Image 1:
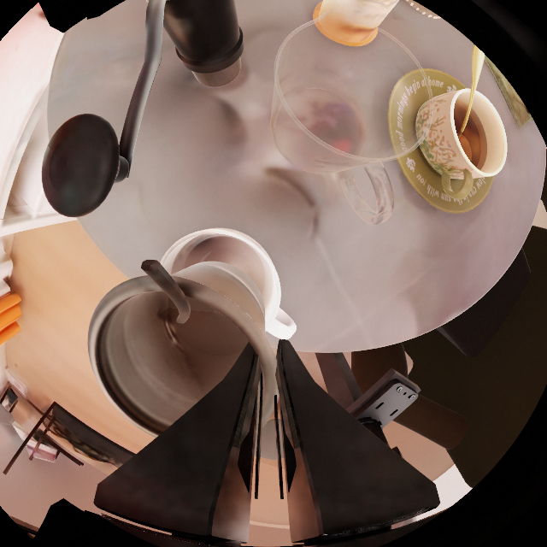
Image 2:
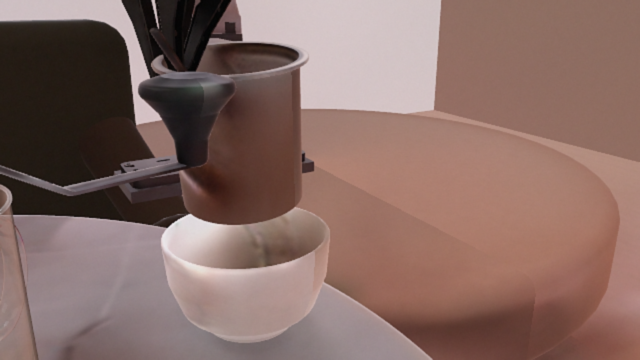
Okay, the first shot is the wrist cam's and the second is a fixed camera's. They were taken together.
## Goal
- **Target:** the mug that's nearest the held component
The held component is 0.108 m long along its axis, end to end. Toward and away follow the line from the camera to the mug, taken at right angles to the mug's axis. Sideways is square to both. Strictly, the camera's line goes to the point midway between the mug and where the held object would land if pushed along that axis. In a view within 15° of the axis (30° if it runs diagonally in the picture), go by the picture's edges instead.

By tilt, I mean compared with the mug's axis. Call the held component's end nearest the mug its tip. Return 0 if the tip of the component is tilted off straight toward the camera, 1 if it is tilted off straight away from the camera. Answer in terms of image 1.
1
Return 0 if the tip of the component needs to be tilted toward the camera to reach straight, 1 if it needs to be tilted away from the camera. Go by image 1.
0
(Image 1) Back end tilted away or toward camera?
toward
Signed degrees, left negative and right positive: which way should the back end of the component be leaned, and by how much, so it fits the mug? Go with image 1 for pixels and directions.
+4.4°
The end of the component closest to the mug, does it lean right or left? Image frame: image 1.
It leans right.
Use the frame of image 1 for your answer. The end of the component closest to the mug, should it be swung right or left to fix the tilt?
It should be swung left.
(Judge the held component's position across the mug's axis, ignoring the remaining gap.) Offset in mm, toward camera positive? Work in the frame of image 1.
-1.7 mm
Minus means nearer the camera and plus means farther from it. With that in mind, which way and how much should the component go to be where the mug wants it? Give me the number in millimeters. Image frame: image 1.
-1.7 mm
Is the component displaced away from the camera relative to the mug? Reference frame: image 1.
Yes
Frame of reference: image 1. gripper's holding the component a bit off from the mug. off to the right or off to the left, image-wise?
to the right
